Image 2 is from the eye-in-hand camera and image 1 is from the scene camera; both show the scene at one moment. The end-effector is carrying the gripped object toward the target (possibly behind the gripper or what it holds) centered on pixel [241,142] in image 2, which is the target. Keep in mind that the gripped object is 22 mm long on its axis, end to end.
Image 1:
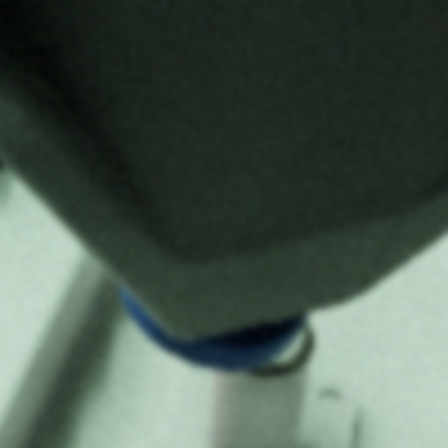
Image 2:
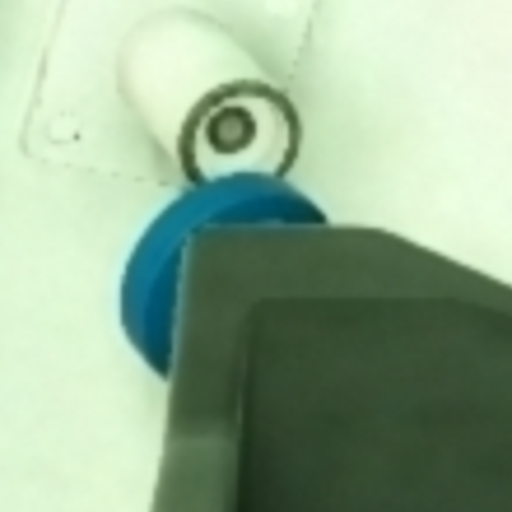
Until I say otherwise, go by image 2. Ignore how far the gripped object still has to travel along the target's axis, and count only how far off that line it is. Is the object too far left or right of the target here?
left

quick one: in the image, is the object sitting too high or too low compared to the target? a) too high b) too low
b

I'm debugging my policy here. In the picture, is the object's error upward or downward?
Downward

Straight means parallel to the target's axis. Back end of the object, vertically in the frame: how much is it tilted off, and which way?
8°, down

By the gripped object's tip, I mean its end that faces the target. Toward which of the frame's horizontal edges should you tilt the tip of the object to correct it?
Toward the bottom edge

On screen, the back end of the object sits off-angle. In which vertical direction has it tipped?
Down

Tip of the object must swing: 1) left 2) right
2

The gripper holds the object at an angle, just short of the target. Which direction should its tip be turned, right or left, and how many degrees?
Right, 11 degrees

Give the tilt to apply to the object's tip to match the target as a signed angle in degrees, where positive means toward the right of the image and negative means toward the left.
+11°
